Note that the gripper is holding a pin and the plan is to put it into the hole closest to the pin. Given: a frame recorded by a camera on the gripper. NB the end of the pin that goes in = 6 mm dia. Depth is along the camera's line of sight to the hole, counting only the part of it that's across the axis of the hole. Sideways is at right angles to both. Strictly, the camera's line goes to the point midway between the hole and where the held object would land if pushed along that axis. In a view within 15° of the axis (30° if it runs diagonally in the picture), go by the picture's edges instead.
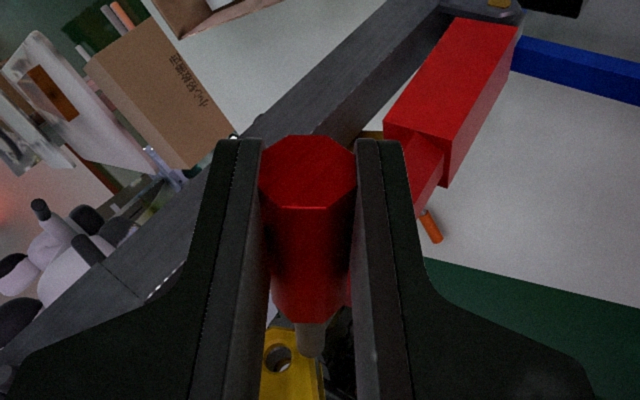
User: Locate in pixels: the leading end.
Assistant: [310, 348]

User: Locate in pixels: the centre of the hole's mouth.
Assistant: [276, 356]

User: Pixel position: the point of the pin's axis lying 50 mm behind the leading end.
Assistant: [306, 200]

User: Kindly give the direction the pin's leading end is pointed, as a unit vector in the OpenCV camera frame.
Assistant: [-0.01, 0.64, 0.77]

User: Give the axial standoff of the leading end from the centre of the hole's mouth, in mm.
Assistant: 3 mm

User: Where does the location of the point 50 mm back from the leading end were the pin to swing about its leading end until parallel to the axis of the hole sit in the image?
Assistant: [248, 206]

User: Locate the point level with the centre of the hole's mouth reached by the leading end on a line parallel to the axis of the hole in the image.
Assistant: [312, 352]

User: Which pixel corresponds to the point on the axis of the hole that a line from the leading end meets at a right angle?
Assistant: [274, 352]

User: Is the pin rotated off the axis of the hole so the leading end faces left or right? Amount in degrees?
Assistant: Left, 8°

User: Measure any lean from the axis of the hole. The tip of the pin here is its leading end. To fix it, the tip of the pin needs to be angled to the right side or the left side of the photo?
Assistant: It needs to be angled to the right side.

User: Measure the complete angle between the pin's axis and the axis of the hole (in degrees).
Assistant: 9°
